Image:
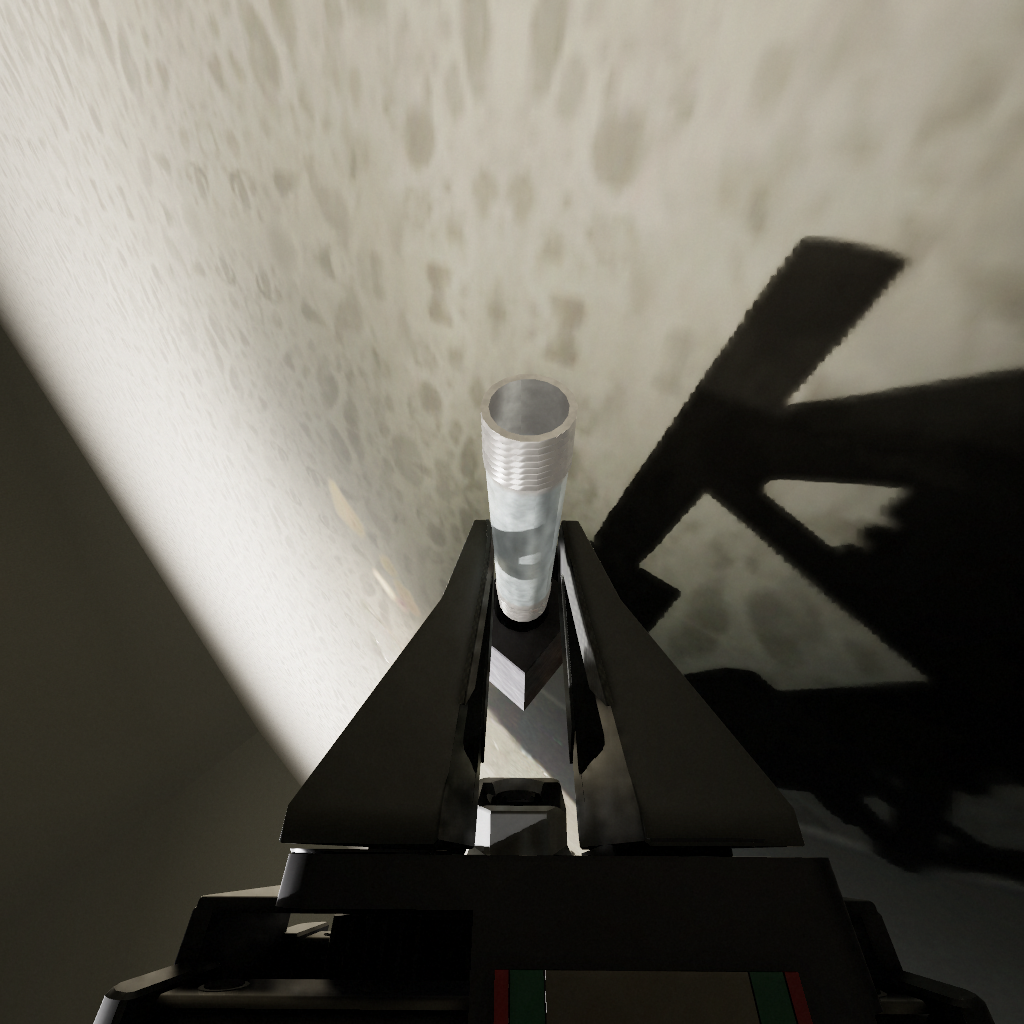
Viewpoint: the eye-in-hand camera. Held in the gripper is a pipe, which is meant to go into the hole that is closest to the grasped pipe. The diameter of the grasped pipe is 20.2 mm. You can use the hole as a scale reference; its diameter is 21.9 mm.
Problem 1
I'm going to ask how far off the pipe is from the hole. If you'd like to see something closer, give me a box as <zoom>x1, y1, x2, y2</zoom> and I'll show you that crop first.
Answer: <zoom>380, 430, 620, 670</zoom>
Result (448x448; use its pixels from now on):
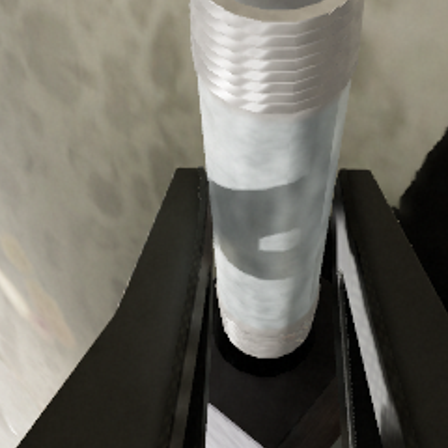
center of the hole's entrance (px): (264, 327)
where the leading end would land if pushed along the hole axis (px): (267, 320)
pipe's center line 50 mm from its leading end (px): (270, 192)

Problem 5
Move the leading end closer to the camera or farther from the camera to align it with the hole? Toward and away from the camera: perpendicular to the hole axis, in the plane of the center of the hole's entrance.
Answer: closer
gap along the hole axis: 2.8 mm
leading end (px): (267, 314)
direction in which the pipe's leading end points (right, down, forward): [0.01, 0.55, 0.84]

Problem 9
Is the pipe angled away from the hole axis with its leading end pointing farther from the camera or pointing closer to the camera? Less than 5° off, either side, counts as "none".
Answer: farther

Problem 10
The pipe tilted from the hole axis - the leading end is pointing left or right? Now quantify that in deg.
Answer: 0°
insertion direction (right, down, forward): [0.01, 0.64, 0.77]
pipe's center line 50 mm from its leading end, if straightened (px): (269, 164)
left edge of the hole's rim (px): (212, 326)

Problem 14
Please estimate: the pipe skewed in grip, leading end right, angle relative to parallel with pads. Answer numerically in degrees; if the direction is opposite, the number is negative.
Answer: 0
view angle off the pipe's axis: 22°
